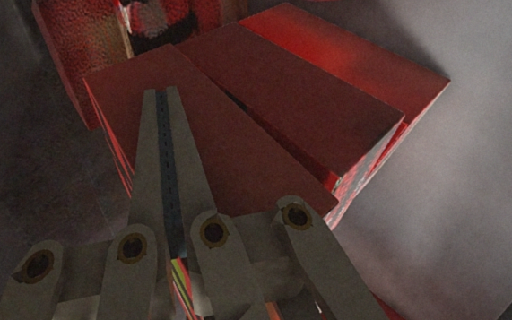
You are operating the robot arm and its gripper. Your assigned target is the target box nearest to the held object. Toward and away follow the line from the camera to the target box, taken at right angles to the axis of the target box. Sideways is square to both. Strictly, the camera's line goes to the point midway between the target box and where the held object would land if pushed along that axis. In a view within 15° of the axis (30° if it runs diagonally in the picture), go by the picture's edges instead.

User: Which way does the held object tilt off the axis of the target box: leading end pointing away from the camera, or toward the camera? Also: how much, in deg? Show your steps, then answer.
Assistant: If it were straight, the held object would be seen about 67° from end-on
It's seen about 69° from end-on
Its back end leans 69 - 67 = 2° away from the camera, so its leading end points toward the camera
So: 2 deg toward
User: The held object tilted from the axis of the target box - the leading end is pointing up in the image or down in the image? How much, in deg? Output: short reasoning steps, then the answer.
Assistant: Leading end at (225, 163)
10 mm back along its center line: (212, 171)
If it were straight, that would be at (213, 172)
The difference has a component of 0.5 px up in the image
At about 1.76 px/mm, that's 0.5 / 1.76 = 0.3 mm
Its back end leans asin(0.3 / 10) = 2° that way, so its leading end points down in the image
So: 2 deg down
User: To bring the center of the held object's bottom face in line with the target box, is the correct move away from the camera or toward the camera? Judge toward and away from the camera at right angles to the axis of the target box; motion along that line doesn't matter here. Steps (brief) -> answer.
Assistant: Leading end at (225, 163), target box at (227, 160)
Gap along the axis ≈ 4.7 mm
Pushed straight on, it lands at (231, 159)
Its miss has a component of 3.8 px toward the camera
Scale that way ≈ 0.65 px/mm
Offset = 3.8 / 0.65 = 5.8 mm
So: Away
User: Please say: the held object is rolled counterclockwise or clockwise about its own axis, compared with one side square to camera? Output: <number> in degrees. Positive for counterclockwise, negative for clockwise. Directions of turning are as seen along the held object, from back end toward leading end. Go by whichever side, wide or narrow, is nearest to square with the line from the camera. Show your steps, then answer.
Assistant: Across its leading end, its midline runs from (176, 104) to (303, 256)
Square to the camera, that would run from (178, 85) to (286, 261)
So it's rolled about 24° counterclockwise
So: 24
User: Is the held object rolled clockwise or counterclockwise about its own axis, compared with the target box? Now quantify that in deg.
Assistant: 2 deg clockwise
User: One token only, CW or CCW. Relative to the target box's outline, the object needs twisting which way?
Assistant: CCW
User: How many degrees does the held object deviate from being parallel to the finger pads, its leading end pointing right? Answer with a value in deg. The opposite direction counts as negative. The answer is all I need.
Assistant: 66
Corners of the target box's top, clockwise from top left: (171, 45), (341, 179), (286, 282), (180, 153)
